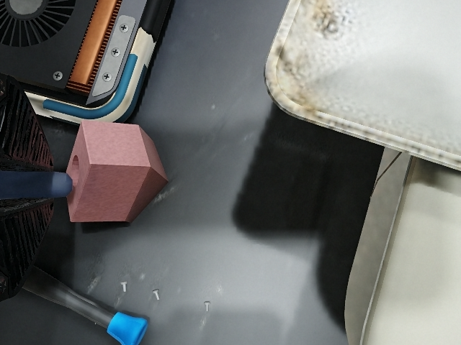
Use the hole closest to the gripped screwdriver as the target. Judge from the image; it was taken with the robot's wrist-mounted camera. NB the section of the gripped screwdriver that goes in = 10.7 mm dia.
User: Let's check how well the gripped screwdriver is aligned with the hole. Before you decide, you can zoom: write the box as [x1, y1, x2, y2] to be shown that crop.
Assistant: [0, 120, 120, 240]
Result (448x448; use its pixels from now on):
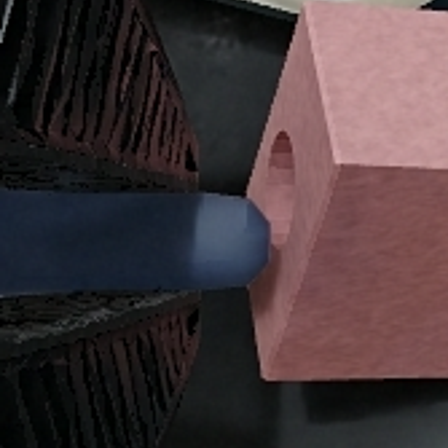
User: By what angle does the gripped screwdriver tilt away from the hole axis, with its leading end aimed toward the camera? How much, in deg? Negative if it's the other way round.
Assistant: 19
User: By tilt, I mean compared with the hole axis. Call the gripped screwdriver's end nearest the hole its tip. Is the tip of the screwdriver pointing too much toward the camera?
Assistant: Yes
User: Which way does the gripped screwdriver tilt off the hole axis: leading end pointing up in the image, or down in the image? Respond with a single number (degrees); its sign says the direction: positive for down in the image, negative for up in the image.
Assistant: -1
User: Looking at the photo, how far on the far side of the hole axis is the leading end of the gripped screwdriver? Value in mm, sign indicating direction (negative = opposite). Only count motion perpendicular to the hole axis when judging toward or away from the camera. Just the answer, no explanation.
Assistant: -2.9
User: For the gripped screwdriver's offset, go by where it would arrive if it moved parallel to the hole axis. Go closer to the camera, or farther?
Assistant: Farther.
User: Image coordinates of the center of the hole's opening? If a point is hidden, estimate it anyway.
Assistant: [279, 189]
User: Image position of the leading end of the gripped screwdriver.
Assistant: [269, 242]
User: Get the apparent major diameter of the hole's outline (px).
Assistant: 118 px
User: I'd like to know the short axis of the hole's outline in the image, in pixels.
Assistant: 29 px
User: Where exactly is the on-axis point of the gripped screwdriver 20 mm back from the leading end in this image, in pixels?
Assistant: [70, 240]
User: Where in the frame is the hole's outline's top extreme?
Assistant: [282, 129]
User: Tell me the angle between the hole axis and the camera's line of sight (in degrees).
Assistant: 77°
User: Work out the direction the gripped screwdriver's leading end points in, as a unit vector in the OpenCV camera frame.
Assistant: [0.98, 0.01, 0.22]
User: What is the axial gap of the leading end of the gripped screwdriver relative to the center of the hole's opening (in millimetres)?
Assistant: 1.6 mm
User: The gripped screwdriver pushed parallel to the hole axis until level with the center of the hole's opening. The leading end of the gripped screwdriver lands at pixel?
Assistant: [284, 242]
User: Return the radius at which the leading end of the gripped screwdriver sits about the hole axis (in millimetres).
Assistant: 6.4 mm
